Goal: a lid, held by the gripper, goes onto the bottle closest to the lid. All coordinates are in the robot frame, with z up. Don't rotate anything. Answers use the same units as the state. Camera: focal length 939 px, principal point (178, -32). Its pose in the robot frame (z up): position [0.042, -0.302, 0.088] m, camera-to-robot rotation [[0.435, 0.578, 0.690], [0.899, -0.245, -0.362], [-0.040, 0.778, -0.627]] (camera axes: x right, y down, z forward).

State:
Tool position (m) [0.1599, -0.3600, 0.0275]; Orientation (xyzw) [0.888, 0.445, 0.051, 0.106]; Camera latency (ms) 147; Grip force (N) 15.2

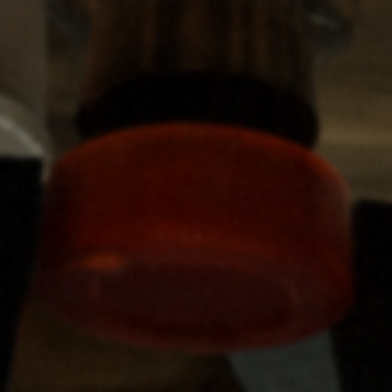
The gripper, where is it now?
[0.1599, -0.3600, 0.0275]
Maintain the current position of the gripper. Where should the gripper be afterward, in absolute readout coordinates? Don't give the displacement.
[0.1599, -0.3600, 0.0275]
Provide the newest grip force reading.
15.2 N
